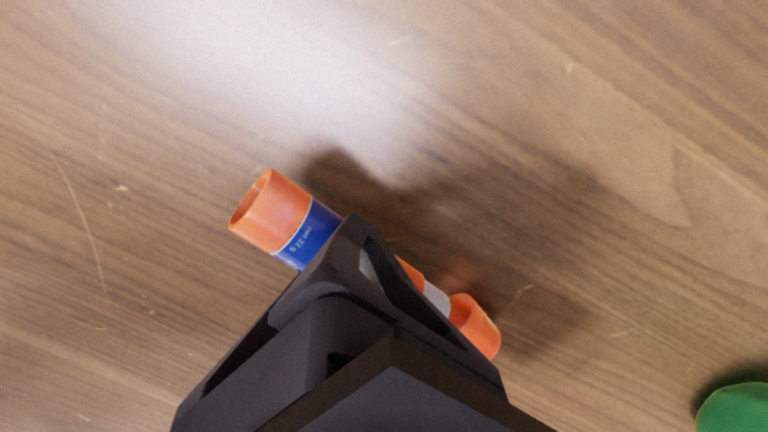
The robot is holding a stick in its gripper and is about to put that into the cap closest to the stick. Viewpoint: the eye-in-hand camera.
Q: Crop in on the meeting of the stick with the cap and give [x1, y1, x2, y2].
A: [210, 82, 560, 432]
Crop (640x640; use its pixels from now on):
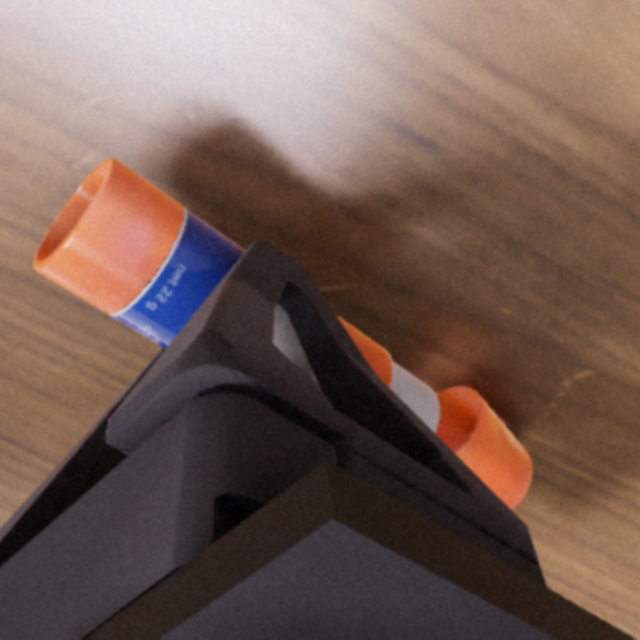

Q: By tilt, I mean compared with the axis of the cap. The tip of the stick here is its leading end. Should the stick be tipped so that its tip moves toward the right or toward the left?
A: Its tip should move toward the left.

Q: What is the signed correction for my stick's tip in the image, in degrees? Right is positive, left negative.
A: -11°

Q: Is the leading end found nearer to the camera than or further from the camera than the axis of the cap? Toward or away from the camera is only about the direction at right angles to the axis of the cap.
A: nearer

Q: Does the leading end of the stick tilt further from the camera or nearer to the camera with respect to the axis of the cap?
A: further

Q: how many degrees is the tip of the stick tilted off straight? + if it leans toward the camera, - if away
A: -7°
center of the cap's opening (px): (438, 425)
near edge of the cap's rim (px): (458, 447)
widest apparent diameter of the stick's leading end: 98 px
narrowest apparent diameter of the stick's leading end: 61 px
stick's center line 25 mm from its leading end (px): (331, 380)
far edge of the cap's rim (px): (419, 407)
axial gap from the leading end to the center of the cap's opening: 11 mm
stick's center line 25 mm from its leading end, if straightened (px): (341, 361)
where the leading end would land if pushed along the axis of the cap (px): (429, 455)
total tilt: 13°
